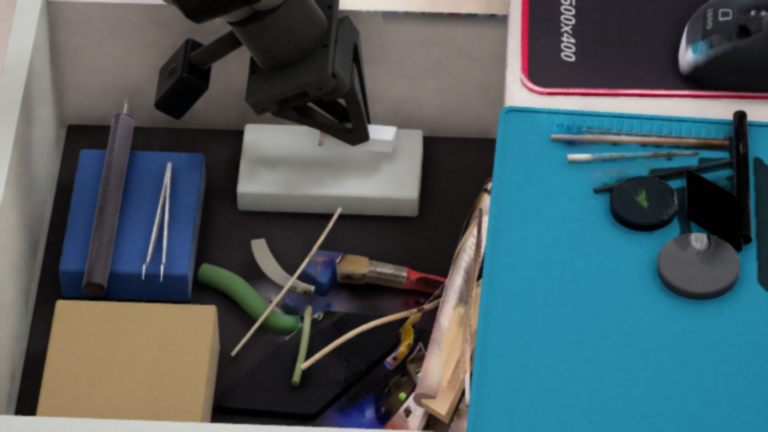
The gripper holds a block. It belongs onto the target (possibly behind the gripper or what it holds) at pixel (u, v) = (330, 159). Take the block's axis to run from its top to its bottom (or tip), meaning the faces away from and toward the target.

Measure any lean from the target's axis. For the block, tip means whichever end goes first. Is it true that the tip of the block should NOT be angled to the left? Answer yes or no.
yes
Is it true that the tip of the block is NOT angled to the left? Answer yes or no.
no
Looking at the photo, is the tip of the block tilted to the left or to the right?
To the left.
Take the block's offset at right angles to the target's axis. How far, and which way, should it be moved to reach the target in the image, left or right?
19 mm left
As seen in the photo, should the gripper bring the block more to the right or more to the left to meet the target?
It should bring it more to the left.
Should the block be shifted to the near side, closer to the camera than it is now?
No
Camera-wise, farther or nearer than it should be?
Nearer
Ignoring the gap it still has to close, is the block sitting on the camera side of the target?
Yes
